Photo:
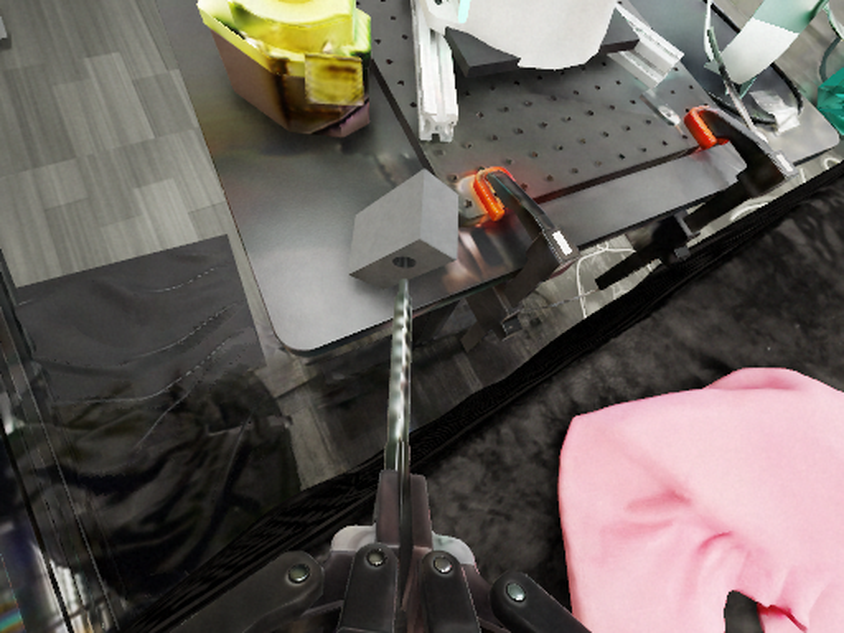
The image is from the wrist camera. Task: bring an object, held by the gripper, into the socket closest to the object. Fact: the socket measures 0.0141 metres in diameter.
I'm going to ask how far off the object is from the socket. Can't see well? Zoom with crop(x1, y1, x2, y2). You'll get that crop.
crop(340, 210, 510, 380)
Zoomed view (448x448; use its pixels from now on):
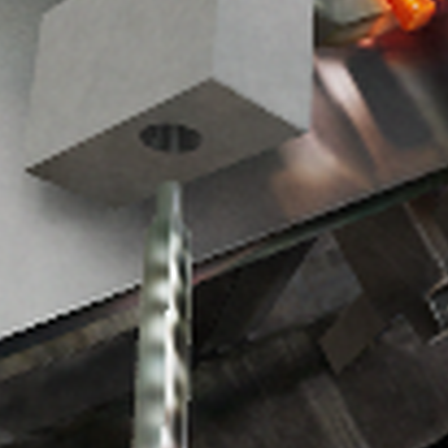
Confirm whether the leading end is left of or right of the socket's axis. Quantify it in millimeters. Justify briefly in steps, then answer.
Leading end at x=169, y=189, socket at x=171, y=138
Gap along the axis ≈ 11.1 mm
Pushed straight in, it lands at x=172, y=146
Its miss has a component of 2.2 px right
Scale that way ≈ 4.43 px/mm
Offset = 2.2 / 4.43 = 0.5 mm
So: Right, 0.5 mm
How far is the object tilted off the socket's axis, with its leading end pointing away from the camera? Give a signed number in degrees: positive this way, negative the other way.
15
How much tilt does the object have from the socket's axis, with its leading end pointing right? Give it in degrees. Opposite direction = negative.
-2
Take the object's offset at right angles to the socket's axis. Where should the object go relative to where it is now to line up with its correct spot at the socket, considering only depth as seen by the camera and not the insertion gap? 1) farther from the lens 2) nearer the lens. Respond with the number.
2
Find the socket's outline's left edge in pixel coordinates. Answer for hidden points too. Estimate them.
x=139, y=136
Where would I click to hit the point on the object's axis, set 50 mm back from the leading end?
x=161, y=384
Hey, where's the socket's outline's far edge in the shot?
x=170, y=153
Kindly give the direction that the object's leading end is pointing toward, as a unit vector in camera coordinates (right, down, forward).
[0.00, -0.82, 0.57]
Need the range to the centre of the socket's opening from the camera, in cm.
21.5 cm
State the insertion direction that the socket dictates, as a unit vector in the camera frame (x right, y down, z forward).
[0.05, -0.94, 0.34]
